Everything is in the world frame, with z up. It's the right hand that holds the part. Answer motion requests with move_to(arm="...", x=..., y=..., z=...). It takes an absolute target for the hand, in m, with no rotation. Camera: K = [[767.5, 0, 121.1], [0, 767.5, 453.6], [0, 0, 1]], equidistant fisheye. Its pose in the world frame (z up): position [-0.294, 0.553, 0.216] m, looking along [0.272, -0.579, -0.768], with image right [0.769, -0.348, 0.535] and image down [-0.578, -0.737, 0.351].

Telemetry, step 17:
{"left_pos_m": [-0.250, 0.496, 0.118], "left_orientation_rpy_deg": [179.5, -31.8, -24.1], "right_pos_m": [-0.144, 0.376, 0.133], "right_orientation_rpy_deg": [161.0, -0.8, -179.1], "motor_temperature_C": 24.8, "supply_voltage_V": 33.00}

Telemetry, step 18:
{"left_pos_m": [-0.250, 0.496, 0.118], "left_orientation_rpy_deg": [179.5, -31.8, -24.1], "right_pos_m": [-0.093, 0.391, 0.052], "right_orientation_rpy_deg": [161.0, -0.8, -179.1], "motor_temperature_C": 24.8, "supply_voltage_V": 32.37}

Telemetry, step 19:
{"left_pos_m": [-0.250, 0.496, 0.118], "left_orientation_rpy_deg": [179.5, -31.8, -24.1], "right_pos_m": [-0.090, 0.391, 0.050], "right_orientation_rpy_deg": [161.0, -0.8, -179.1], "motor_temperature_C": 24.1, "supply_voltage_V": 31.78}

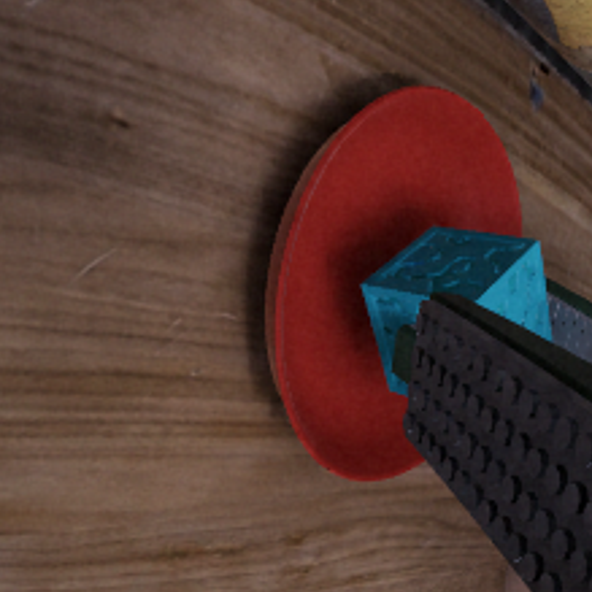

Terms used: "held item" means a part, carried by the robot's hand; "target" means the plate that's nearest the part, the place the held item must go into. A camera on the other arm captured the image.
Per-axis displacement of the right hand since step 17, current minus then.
[0.054, 0.015, -0.083]
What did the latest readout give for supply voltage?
31.78 V
